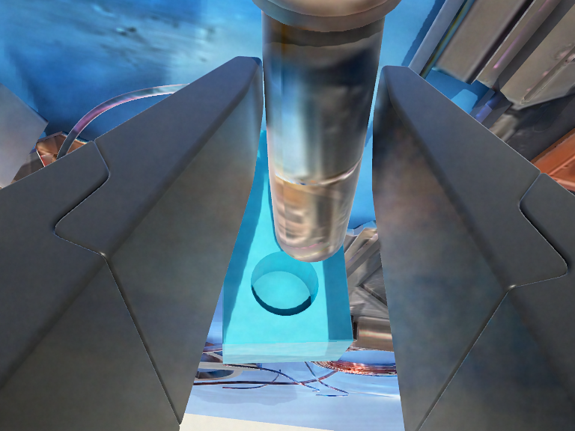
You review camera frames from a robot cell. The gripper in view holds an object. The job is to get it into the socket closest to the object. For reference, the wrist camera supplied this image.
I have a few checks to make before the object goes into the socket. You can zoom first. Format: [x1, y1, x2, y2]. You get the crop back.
[160, 80, 490, 410]
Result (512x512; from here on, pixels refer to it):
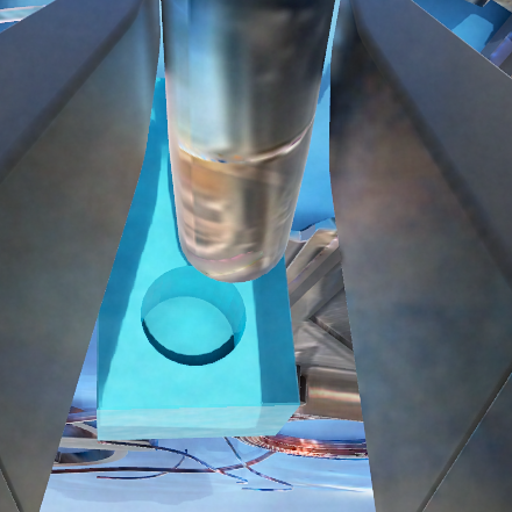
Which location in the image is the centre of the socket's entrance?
(193, 314)
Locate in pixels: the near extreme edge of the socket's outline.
(179, 363)
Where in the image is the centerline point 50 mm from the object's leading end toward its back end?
(244, 47)
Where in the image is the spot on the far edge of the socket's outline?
(207, 267)
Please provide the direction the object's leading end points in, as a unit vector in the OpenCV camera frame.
[0.01, 0.42, 0.91]
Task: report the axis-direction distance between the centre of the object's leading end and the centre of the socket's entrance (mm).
29.9 mm
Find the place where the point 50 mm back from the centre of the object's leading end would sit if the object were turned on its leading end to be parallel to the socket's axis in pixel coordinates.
(297, 32)
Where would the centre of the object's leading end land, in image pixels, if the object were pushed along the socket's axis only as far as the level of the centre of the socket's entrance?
(212, 302)
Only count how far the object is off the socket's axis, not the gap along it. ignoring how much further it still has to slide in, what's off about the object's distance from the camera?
it's too far
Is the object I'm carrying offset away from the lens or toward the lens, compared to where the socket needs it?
It's offset away from the lens.
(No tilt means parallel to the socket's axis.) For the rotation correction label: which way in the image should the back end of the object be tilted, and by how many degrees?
Right, 5.5°
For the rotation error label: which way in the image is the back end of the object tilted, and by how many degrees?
Left, 5.5°
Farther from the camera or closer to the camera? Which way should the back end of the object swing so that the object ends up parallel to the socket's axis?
Farther
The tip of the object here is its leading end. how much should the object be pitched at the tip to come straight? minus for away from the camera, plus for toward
+4.2°
